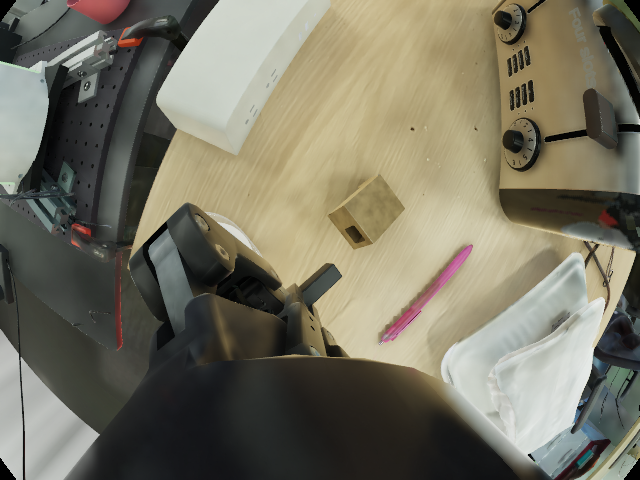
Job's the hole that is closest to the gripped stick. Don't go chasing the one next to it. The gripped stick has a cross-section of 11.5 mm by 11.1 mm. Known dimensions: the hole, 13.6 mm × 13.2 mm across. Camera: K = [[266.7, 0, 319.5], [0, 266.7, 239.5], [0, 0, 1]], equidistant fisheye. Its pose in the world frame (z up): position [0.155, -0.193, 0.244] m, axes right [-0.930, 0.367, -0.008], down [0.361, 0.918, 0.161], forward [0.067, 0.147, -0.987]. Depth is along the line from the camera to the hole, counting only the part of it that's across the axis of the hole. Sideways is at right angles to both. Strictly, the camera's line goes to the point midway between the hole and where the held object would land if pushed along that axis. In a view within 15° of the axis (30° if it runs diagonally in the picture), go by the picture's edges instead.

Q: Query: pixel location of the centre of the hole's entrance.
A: (354, 234)

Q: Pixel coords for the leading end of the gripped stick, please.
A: (334, 269)

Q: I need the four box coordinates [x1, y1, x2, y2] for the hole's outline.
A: [344, 224, 365, 243]

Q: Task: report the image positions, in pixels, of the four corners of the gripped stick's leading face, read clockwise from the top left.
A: (326, 262), (333, 262), (343, 276), (335, 275)

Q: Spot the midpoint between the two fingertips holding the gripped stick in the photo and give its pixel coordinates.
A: (293, 305)

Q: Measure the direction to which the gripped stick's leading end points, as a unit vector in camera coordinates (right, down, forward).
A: [0.71, -0.60, 0.35]

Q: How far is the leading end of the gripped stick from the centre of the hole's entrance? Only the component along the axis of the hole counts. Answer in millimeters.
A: 29.6 mm

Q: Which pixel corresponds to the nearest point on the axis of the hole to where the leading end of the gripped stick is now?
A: (327, 261)

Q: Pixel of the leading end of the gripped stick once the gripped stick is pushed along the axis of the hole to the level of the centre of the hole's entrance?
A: (361, 241)

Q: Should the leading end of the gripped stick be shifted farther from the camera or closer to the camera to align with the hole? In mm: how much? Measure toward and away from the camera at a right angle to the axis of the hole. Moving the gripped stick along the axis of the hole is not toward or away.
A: 0.2 mm farther

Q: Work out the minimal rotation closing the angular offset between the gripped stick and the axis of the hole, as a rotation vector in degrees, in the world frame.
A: [1, -6, 1]

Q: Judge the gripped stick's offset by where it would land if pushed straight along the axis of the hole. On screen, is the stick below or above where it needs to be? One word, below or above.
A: below

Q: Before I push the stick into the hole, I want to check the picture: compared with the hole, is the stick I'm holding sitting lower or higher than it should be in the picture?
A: lower

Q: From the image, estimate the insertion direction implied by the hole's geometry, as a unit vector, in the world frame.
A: [-0.81, -0.24, -0.54]

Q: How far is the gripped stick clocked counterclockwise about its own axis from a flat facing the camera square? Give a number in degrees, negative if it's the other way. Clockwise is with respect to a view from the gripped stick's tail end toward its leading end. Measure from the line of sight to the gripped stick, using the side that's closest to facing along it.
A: -22

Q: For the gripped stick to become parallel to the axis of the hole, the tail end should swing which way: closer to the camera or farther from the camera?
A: Closer

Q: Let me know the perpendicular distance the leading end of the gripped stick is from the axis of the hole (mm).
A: 6.8
